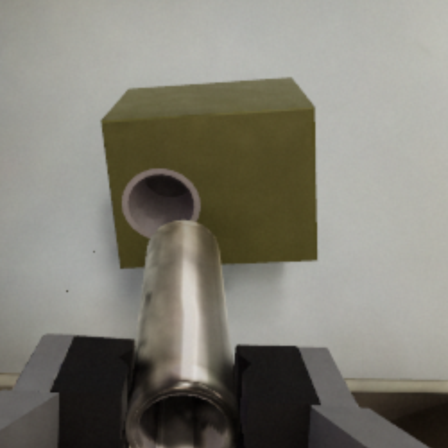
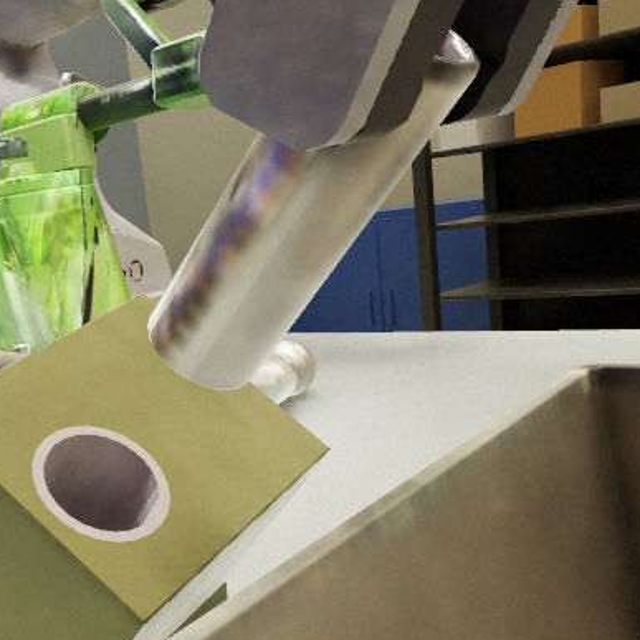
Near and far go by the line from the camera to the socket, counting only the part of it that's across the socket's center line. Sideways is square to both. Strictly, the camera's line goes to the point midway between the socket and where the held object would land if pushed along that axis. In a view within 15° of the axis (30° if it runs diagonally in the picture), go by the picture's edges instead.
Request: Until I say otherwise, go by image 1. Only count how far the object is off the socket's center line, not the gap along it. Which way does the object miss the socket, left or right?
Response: right

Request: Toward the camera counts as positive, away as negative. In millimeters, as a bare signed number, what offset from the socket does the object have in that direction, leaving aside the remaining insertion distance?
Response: 1.7

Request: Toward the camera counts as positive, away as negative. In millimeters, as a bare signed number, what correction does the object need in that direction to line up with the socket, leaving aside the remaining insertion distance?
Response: -1.7

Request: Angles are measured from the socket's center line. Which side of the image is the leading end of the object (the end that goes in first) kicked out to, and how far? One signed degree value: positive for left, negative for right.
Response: 4°

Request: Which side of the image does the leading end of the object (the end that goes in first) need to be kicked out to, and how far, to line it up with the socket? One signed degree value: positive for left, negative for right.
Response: -4°

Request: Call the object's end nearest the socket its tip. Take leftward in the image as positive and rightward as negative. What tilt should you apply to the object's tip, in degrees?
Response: -4°
